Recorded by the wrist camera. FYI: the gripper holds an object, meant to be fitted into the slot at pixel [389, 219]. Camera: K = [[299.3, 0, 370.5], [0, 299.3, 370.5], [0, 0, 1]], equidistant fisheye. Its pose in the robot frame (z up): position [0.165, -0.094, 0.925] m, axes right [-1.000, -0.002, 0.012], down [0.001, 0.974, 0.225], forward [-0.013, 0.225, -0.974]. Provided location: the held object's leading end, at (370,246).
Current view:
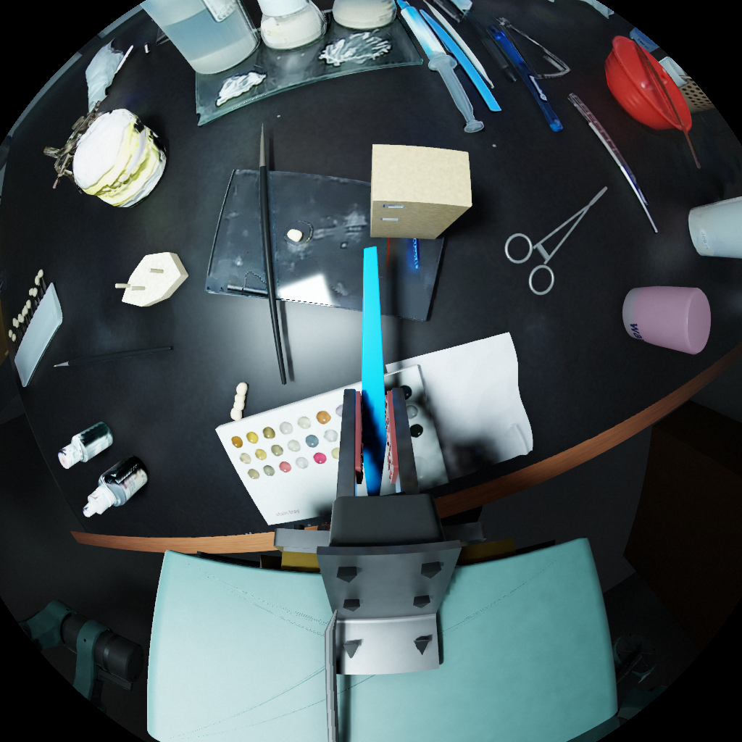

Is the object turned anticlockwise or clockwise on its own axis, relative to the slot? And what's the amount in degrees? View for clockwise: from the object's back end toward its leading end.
Unclear from this view: probably between 17° clockwise and 16° anticlockwise. A closer look or another angle would help.
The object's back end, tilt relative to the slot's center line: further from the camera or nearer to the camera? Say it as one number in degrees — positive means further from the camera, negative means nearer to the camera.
-1
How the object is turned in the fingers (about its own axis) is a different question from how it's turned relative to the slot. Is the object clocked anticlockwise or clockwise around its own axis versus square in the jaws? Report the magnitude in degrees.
Hard to tell from this view: probably between 19° clockwise and 13° anticlockwise. A closer look or another angle would help.
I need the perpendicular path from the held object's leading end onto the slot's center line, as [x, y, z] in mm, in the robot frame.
[-9.0, 0.0, 1.9]
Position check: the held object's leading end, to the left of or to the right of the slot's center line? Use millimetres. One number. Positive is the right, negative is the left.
-9.1
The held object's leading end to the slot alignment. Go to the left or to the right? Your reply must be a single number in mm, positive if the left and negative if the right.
-9.1
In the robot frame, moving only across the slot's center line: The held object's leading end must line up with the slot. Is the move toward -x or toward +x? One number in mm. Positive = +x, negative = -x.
-9.0
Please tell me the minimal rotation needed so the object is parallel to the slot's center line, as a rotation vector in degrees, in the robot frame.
[-1, 0, -1]
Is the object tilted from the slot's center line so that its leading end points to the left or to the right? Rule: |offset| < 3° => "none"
none
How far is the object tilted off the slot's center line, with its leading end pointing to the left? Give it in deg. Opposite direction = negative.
+1
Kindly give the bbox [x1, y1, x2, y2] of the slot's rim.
[380, 217, 399, 220]
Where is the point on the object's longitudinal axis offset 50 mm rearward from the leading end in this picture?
(372,352)
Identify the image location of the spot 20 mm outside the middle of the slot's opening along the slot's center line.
(390,260)
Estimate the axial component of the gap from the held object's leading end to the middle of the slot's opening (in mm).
13.3 mm
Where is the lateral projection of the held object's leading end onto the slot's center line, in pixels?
(390,246)
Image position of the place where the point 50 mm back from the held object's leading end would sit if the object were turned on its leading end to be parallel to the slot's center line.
(370,352)
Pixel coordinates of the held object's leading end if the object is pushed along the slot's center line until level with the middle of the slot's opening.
(370,220)
